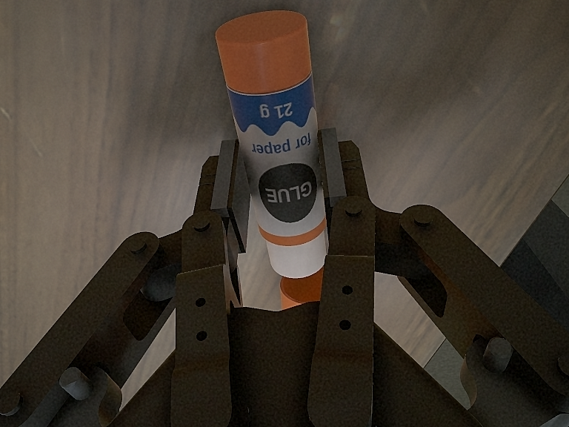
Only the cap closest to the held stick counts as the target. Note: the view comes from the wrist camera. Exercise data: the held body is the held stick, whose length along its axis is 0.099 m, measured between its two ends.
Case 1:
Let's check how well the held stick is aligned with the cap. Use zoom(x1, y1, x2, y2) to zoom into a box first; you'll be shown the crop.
zoom(120, 10, 460, 350)
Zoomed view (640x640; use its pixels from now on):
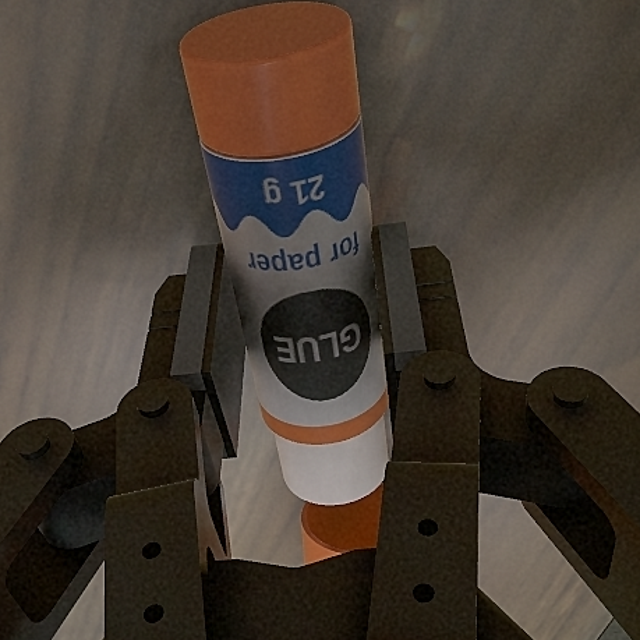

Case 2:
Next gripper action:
Swing the held stick's rear end 5° right and 9° to the far side, pivoting on its leading end. Move the held stick 5.3 mm right and 1.8 mm to the near side. Then guide it straight in.
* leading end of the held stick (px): (335, 465)
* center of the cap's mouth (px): (359, 514)
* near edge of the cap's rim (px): (361, 551)
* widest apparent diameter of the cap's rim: 105 px
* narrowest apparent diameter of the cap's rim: 67 px
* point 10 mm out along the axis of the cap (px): (358, 481)
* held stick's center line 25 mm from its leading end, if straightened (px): (332, 372)
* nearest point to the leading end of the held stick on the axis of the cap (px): (358, 469)
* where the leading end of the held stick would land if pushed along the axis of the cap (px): (337, 510)
